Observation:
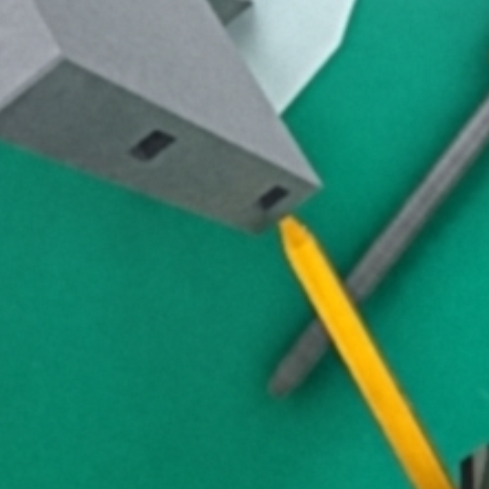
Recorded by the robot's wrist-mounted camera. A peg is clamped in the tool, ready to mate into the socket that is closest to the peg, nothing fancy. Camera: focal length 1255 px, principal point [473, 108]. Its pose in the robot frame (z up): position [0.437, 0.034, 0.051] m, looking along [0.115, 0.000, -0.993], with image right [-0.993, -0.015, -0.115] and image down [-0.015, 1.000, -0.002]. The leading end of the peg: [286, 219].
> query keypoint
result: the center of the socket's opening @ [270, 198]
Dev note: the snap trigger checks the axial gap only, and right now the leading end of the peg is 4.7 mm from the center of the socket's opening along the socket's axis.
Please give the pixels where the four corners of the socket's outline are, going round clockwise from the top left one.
[249, 205], [276, 184], [291, 192], [265, 212]
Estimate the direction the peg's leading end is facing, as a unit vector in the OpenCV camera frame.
[-0.51, -0.80, 0.31]
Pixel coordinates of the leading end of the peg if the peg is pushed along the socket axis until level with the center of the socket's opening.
[273, 197]
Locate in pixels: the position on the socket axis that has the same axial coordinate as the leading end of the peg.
[284, 221]
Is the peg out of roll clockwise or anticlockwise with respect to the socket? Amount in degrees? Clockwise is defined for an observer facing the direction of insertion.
Unclear from this view: probably between 17° clockwise and 17° anticlockwise. A closer look or another angle would help.
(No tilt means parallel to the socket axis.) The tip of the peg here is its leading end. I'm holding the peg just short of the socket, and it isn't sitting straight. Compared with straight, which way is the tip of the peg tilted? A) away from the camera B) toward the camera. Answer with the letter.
B
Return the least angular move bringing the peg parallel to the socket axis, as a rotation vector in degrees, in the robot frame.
[5, 2, 3]
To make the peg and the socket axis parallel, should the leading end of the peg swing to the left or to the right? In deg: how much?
left, 2°
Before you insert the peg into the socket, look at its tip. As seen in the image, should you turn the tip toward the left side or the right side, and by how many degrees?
The left side, 2 degrees
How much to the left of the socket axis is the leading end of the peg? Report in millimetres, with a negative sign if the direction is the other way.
-0.5
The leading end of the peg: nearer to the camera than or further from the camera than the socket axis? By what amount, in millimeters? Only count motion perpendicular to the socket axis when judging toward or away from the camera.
nearer, 0.1 mm
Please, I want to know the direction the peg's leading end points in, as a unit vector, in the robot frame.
[0.55, -0.80, -0.24]
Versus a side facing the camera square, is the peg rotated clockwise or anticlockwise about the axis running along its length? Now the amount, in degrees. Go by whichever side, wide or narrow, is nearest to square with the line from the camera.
Can't tell exactly from this view: somewhere between 17° clockwise and 17° anticlockwise. A closer look or another angle would help.
